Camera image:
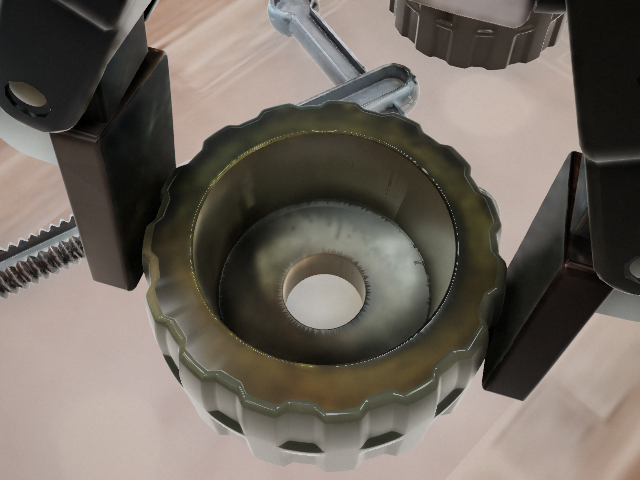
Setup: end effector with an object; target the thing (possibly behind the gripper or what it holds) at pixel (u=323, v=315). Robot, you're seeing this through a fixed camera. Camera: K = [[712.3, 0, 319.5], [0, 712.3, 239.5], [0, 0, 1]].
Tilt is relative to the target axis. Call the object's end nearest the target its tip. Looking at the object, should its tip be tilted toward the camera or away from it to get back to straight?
toward

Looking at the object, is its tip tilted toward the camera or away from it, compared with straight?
away

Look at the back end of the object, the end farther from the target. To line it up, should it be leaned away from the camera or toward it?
Away

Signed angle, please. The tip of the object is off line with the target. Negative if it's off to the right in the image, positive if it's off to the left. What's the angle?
-2°
